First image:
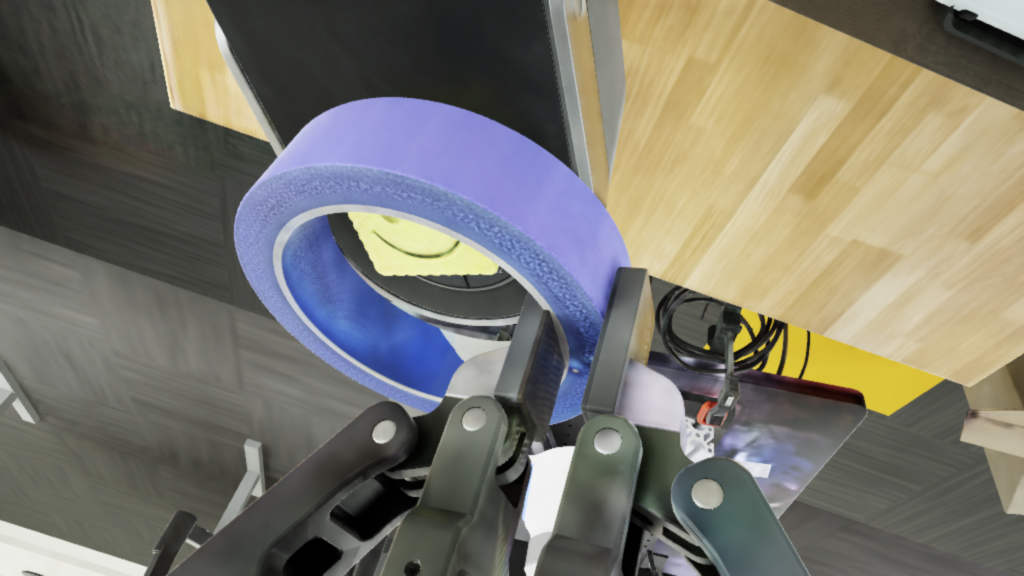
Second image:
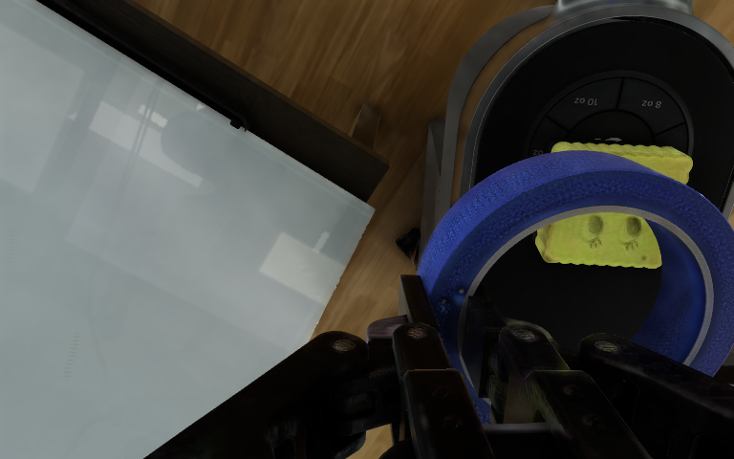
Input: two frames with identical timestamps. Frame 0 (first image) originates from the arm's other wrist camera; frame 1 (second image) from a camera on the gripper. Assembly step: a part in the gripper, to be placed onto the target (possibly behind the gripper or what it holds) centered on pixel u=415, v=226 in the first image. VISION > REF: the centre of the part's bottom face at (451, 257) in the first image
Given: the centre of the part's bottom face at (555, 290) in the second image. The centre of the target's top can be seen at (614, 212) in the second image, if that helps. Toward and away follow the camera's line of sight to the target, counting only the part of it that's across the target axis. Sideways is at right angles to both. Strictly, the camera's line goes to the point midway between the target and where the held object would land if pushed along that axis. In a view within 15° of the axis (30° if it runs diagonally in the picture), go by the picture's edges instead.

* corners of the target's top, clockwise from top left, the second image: (561, 149), (697, 155), (662, 270), (540, 263)
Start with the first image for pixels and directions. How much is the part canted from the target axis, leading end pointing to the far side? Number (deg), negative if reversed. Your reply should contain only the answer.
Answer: -6
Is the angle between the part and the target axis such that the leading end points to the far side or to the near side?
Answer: near side
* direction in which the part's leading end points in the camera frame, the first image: [0.30, -0.74, 0.60]
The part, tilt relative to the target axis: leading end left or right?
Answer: right
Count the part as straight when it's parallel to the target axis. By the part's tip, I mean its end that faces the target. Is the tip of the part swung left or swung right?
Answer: It's swung right.
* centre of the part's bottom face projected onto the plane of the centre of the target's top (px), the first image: (483, 181)
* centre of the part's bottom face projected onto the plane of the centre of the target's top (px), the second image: (532, 247)
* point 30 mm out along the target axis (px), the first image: (386, 285)
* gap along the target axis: 36.1 mm
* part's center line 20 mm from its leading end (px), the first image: (424, 311)
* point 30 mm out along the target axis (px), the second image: (645, 244)
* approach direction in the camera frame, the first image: [0.21, -0.71, 0.67]
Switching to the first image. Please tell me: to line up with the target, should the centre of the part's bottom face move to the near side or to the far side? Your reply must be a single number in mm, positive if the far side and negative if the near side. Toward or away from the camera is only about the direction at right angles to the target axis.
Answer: 31.8
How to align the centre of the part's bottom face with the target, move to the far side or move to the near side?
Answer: far side
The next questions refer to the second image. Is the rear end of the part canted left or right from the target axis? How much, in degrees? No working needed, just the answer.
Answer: right, 6°
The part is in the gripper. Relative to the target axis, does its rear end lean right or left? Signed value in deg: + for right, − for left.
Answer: 6
